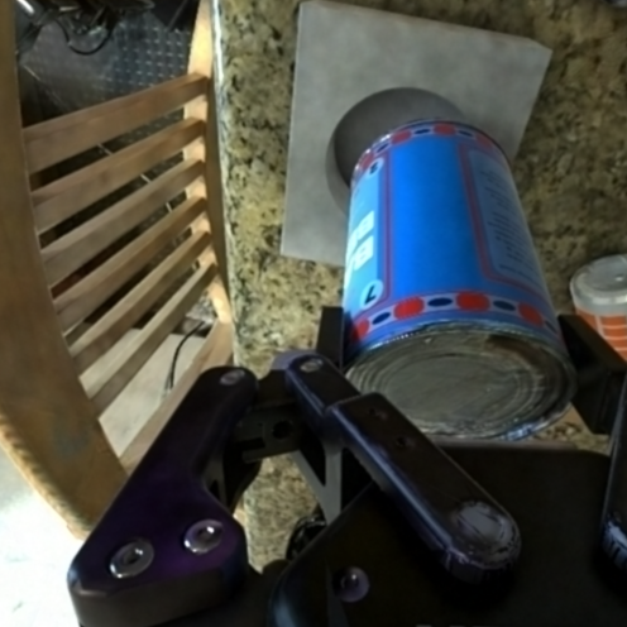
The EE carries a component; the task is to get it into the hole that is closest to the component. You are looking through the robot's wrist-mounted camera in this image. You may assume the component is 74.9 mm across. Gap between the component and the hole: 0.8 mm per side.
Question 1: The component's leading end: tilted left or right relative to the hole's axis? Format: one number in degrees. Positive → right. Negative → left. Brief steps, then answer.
Leading end at (429, 192)
50 mm back along its center line: (437, 266)
If it were straight, that would be at (434, 241)
The difference has a component of 2.5 px right
At about 2.57 px/mm, that's 2.5 / 2.57 = 1.0 mm
Its rear end leans asin(1.0 / 50) = 1° that way, so its leading end points left
=> -1

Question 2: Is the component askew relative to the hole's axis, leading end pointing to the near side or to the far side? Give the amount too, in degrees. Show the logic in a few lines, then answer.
If it were straight, the component would be seen about 22° from end-on
It's seen about 36° from end-on
Its rear end leans 36 - 22 = 14° to the far side, so its leading end points to the near side
=> 14° to the near side

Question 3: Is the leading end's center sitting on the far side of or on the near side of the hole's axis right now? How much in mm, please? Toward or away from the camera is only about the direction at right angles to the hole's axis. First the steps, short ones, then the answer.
Leading end at (429, 192), hole at (401, 170)
Gap along the axis ≈ 15.5 mm
Pushed straight in, it lands at (428, 180)
Its miss has a component of 12.7 px to the far side
Scale that way ≈ 1.94 px/mm
Offset = 12.7 / 1.94 = 6.5 mm
=> 6.5 mm to the far side

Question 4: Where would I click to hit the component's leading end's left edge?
(351, 198)

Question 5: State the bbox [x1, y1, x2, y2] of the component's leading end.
[350, 117, 511, 250]

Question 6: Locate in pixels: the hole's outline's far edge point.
(405, 239)

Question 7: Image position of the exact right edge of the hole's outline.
(480, 163)

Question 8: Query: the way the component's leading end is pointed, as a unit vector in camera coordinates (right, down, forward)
[0.05, -0.74, 0.67]
